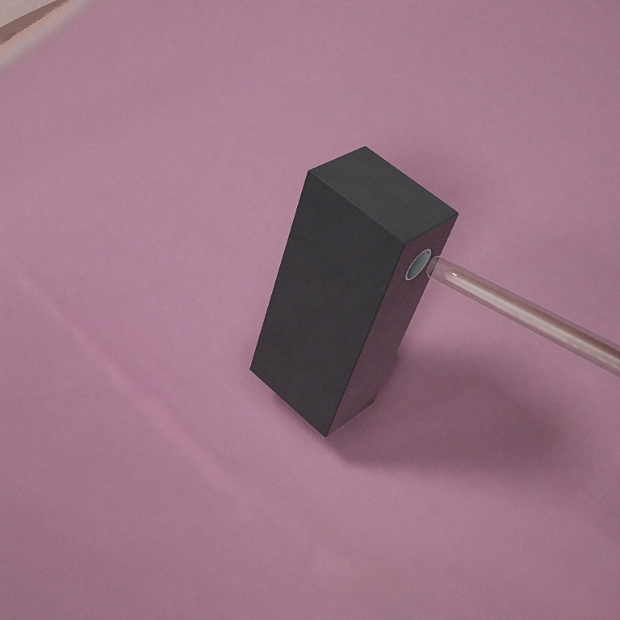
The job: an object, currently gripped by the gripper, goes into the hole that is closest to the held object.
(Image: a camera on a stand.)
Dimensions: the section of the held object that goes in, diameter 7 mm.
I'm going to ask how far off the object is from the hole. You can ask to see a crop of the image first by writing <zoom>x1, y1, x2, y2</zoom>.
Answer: <zoom>390, 220, 550, 380</zoom>
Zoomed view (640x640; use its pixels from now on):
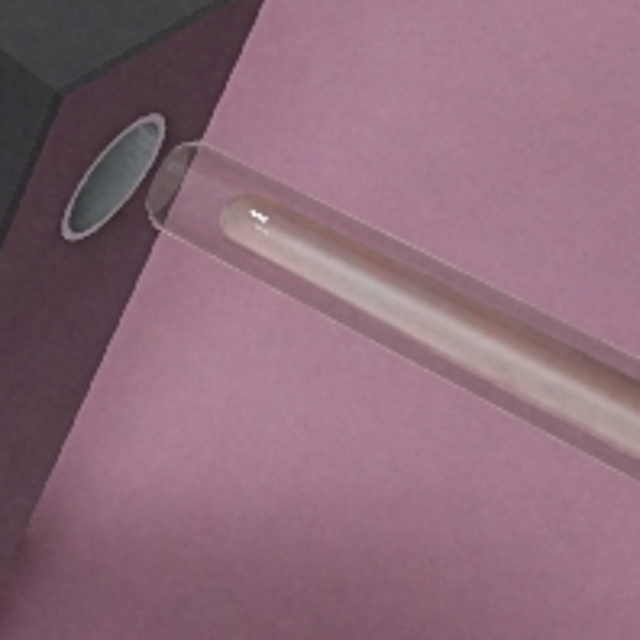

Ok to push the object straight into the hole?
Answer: Not yet. Tilt the object's tail end 9 degrees down in the image, pivoting on its leading end. Shift the object 2.2 mm down in the image and 6.4 mm away from the camera. Then guide it straight in.
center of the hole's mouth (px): (114, 177)
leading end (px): (167, 178)
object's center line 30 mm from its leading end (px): (549, 373)
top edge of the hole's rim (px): (155, 123)
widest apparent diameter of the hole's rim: 136 px
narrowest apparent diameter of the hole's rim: 43 px
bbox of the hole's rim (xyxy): [68, 121, 158, 232]
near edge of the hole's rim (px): (96, 164)
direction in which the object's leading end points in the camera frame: [-0.79, -0.45, 0.42]
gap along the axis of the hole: 5.3 mm
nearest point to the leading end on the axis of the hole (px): (170, 220)
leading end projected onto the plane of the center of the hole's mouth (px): (110, 135)
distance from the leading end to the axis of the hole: 6.8 mm
